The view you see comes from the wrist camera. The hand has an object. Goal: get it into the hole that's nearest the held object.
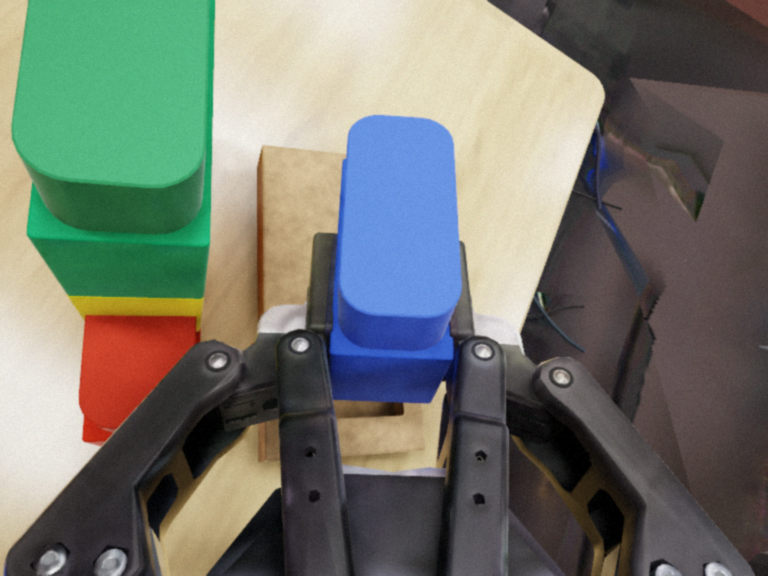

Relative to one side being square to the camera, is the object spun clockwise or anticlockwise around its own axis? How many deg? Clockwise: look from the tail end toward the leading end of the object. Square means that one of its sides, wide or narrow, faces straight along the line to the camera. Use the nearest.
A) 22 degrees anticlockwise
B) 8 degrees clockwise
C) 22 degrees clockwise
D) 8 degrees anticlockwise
D
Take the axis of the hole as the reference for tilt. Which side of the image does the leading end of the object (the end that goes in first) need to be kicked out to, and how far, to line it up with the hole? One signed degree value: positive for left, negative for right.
14°
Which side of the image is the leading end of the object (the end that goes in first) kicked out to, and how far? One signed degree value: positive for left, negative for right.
-14°
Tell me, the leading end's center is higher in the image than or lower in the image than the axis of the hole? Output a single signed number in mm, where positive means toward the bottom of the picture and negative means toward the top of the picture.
-0.3
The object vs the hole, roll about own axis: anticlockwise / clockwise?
clockwise
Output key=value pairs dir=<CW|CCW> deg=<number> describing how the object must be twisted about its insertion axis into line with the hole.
dir=CCW deg=7
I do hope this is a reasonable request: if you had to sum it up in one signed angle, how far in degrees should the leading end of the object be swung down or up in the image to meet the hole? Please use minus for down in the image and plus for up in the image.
+10°
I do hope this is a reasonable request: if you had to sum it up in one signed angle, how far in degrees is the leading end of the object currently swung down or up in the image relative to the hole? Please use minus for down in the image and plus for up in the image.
-10°
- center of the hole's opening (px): (357, 330)
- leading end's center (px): (383, 309)
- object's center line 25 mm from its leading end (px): (389, 272)
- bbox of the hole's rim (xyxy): [311, 248, 404, 419]
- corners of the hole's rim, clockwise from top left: (311, 248), (391, 252), (404, 415), (317, 419)
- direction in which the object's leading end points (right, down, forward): [-0.08, 0.47, 0.88]
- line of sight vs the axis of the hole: 21 degrees
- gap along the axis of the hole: 29.8 mm
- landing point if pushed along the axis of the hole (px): (358, 329)
